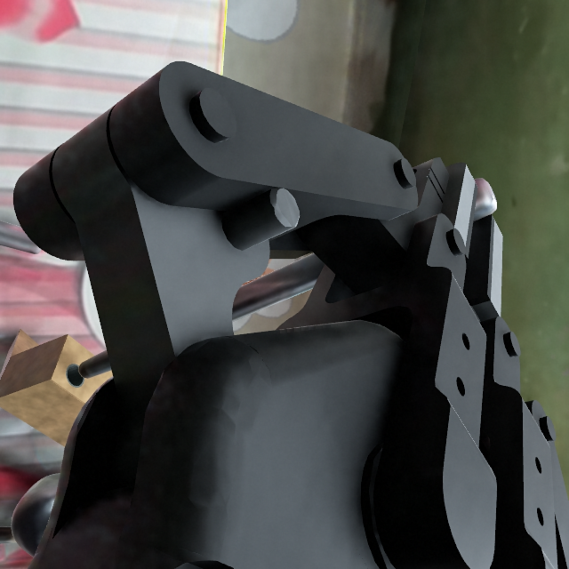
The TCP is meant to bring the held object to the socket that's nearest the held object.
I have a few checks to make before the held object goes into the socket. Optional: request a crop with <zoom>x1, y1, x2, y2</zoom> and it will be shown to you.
<zoom>40, 320, 140, 420</zoom>
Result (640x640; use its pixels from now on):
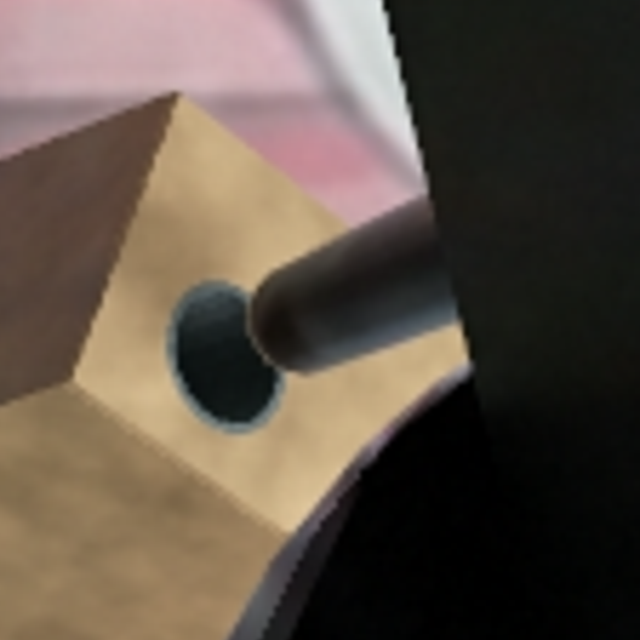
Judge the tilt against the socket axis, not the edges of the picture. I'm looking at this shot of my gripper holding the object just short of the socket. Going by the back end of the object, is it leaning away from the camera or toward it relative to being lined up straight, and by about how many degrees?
Toward the camera, 6°
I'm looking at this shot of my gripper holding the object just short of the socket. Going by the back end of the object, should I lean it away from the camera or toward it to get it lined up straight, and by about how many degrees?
Away from the camera, 6°
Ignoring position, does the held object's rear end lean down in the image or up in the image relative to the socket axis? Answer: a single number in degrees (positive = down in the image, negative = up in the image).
-3
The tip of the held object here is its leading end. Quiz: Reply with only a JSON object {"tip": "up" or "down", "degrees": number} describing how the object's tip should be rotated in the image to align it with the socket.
{"tip": "up", "degrees": 3}
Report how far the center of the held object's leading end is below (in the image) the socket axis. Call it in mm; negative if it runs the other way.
-1
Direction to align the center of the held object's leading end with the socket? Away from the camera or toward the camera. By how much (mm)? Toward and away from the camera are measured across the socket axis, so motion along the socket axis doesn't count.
1 mm away
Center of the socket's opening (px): (227, 357)
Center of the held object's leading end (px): (284, 326)
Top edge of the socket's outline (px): (205, 292)
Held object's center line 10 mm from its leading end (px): (397, 277)
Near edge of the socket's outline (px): (179, 374)
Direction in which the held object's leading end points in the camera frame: [-0.81, 0.35, 0.47]
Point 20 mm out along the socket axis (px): (486, 265)
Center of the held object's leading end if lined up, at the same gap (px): (297, 332)
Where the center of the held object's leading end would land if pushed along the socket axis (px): (213, 352)
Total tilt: 7°
